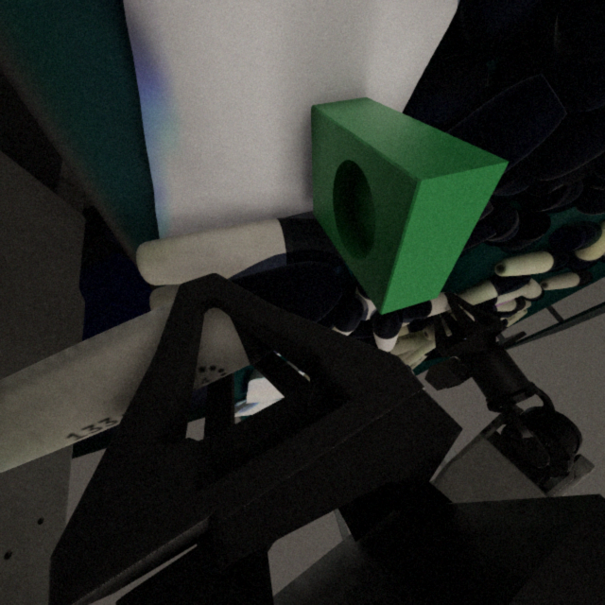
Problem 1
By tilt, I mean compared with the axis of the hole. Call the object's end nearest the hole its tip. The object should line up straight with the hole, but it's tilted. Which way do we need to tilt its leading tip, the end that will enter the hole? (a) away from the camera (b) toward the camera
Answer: b
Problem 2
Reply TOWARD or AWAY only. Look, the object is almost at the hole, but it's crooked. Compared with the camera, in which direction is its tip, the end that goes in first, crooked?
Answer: AWAY
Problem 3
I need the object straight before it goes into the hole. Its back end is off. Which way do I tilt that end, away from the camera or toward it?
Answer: Away from the camera.
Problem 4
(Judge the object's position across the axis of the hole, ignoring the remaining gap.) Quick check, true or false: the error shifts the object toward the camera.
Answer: False
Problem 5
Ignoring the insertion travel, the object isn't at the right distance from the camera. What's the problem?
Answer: It's too far from the camera.
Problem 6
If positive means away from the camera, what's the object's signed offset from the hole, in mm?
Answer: +13.1 mm
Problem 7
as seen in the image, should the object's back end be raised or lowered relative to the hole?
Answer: it should be raised.
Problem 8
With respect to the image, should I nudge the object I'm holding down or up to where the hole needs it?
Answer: up
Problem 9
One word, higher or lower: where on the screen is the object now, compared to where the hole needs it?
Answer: lower
